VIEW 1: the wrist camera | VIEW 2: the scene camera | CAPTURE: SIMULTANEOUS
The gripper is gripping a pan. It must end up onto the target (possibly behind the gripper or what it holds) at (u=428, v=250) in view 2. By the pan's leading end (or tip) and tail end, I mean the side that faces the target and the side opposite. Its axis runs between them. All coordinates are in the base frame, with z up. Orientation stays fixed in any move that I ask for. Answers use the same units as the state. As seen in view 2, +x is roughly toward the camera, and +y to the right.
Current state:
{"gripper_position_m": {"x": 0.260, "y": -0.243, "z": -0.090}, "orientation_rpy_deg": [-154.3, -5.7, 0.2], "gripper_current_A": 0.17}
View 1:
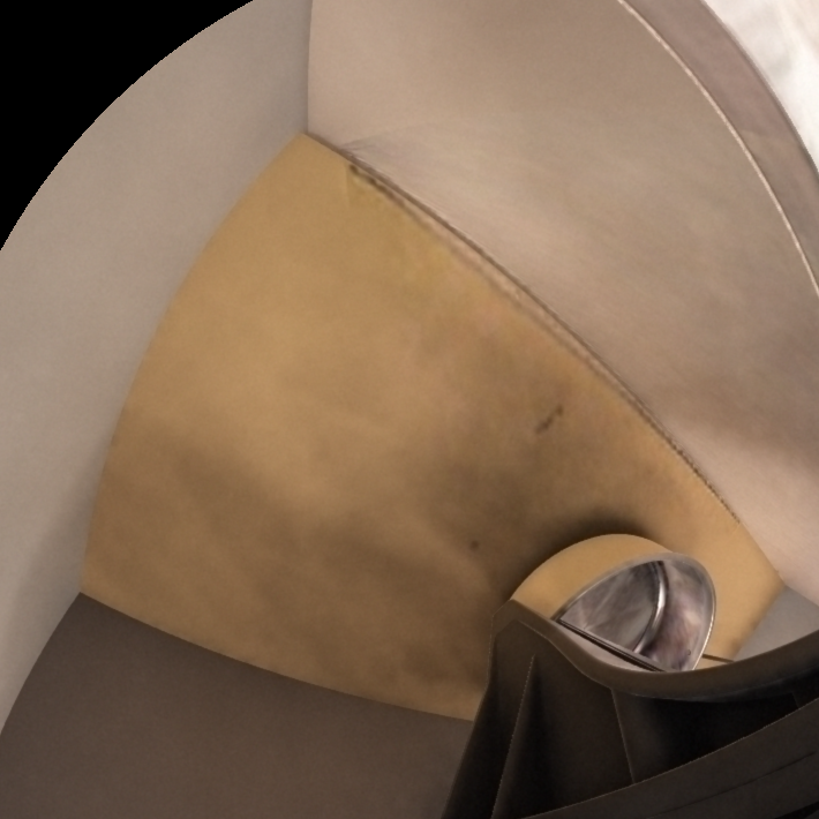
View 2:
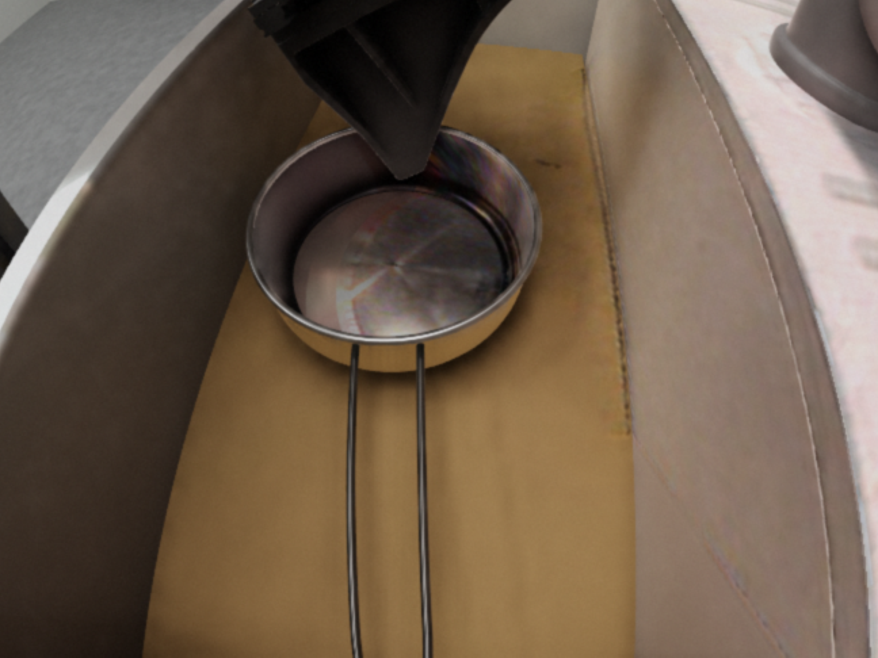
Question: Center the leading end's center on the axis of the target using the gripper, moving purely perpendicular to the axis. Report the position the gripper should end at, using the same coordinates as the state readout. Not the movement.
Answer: {"x": 0.250, "y": -0.231, "z": -0.090}
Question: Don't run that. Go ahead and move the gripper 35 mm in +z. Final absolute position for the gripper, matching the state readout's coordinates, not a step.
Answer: {"x": 0.260, "y": -0.243, "z": -0.055}
